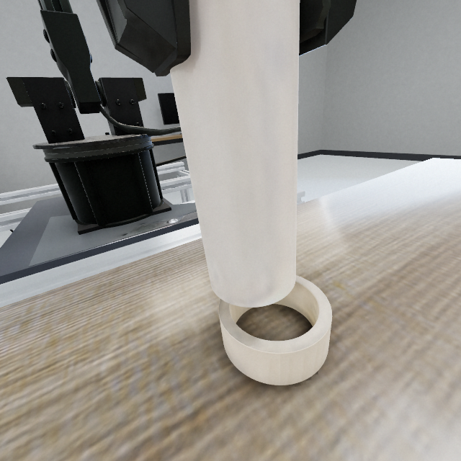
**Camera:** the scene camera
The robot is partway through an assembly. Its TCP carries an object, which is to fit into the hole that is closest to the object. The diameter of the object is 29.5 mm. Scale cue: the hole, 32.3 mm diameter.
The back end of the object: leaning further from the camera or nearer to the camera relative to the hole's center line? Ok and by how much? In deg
Nearer, 1.2°
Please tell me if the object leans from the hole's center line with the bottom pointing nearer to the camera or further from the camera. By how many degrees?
Further, 1.2°
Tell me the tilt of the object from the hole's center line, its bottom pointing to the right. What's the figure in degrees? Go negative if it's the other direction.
0.7
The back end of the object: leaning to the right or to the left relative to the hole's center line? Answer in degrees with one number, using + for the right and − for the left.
-0.7
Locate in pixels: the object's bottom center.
(252, 277)
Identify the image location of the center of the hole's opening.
(272, 303)
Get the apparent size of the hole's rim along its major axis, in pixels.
89 px
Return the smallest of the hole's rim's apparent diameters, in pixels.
63 px
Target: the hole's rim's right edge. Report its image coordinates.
(317, 302)
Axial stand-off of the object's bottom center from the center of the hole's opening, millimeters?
12.5 mm
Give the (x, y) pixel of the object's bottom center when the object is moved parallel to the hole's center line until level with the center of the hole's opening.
(254, 304)
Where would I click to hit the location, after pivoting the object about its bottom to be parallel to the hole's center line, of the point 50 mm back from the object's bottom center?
(240, 121)
